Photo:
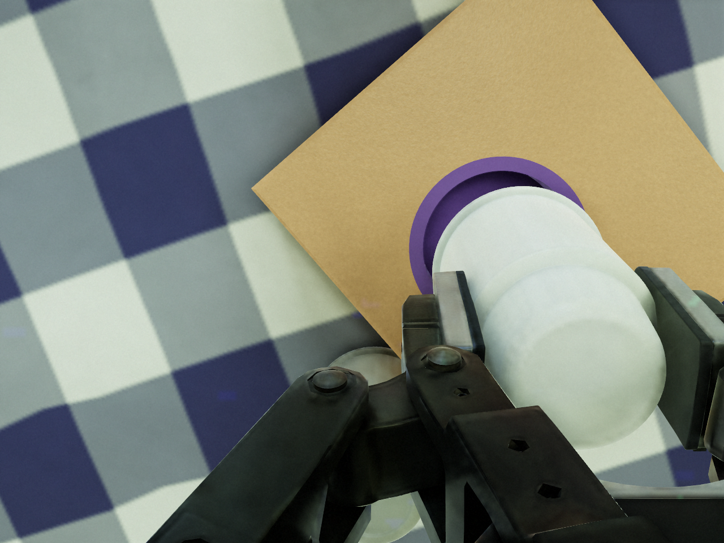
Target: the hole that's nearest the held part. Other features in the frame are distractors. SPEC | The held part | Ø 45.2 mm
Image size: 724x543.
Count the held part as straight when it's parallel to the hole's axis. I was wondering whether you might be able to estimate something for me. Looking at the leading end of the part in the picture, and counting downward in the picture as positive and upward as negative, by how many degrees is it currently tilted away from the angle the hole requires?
-5°
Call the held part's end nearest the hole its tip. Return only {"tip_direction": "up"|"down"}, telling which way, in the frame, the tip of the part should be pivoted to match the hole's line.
{"tip_direction": "down"}
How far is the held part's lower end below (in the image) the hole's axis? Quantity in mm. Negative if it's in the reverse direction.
0.6
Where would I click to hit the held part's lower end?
[517, 270]
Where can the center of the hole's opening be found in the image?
[499, 247]
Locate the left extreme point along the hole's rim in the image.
[422, 247]
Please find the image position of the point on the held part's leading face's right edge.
[604, 270]
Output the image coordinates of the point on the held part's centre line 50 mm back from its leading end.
[560, 340]
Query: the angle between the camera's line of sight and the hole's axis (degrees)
13°
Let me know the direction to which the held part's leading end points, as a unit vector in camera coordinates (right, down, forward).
[0.02, -0.28, 0.96]
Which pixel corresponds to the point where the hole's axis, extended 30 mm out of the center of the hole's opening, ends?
[516, 267]
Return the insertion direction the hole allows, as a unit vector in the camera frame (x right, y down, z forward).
[0.03, -0.20, 0.98]
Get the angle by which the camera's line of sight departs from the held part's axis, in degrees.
19°
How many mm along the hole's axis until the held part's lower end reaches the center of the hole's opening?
Can't tell exactly when looking along the axis: roughly 26 to 51 mm. A side view would help.
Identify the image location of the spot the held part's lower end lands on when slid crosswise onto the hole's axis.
[517, 267]
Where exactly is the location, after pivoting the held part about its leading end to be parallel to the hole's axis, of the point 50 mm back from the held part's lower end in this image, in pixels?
[560, 319]
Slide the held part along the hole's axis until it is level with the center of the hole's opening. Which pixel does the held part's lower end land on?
[500, 249]
